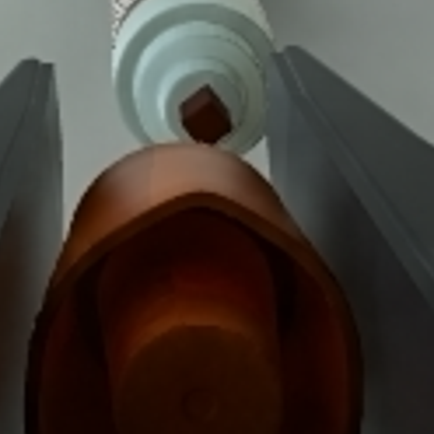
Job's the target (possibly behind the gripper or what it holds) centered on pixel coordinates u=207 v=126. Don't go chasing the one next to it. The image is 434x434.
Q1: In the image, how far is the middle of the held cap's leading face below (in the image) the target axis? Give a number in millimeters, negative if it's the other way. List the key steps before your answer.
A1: Leading end at (180,250), target at (207,126)
Gap along the axis ≈ 43.5 mm
Pushed straight on, it lands at (165,112)
Its miss has a component of 14.8 px toward the top of the picture
Scale that way ≈ 10.86 px/mm
Offset = 14.8 / 10.86 = 1.4 mm
=> -1.4

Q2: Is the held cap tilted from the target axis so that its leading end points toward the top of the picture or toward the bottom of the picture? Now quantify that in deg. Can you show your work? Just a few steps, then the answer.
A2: Leading end at (180,250)
20 mm back along its center line: (191,350)
If it were straight, that would be at (190,350)
The difference has a component of 0.2 px toward the bottom of the picture
At about 16.69 px/mm, that's 0.2 / 16.69 = 0.0 mm
Its tail end leans asin(0.0 / 20) = 0° that way
=> 0 degrees

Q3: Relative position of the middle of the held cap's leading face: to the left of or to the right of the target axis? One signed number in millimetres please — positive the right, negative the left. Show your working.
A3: Leading end at (180,250), target at (207,126)
Gap along the axis ≈ 43.5 mm
Pushed straight on, it lands at (165,112)
Its miss has a component of 42.0 px to the left
Scale that way ≈ 11.11 px/mm
Offset = 42.0 / 11.11 = 3.8 mm
=> -3.8

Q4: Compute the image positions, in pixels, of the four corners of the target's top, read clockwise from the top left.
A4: (178,125), (209,98), (235,128), (205,154)

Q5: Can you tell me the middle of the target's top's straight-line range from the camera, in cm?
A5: 17.2 cm

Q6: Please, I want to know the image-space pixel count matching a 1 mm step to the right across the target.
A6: 11.1

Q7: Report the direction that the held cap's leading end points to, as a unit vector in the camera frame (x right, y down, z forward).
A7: [-0.04, -0.18, 0.98]

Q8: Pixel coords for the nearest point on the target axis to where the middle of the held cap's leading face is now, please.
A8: (236,269)
